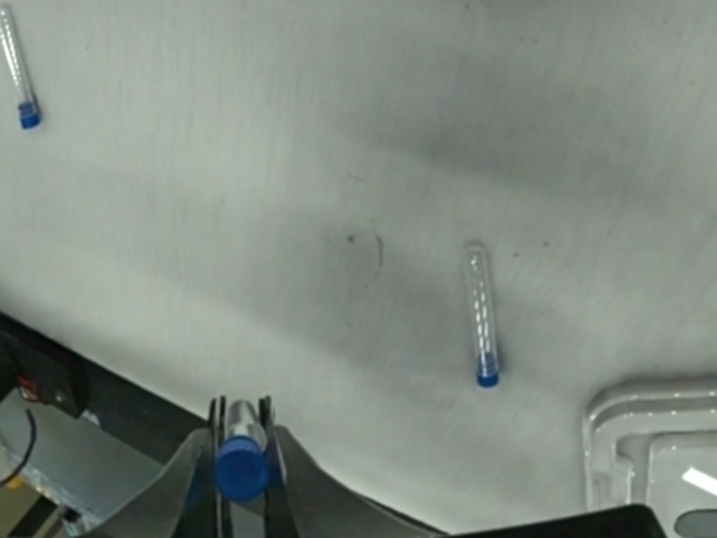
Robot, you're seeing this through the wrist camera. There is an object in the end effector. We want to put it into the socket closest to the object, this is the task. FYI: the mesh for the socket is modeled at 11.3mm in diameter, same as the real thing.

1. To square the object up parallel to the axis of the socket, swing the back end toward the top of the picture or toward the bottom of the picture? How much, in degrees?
up, 8°

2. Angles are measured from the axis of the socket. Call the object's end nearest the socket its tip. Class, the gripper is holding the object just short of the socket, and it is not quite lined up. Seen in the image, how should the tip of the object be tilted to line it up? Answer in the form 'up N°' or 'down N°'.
down 8°

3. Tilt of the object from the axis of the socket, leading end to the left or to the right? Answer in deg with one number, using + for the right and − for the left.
0
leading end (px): (239, 453)
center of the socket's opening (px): (245, 440)
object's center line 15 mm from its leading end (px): (241, 473)
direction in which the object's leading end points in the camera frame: [-0.01, -0.10, 0.99]

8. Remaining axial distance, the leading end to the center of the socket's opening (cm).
Unclear when looking along the axis: roughly 1.70 to 3.50 cm. A look from the side would settle it.
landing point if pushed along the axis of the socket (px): (238, 439)
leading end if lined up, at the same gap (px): (248, 454)
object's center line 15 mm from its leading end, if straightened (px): (240, 465)
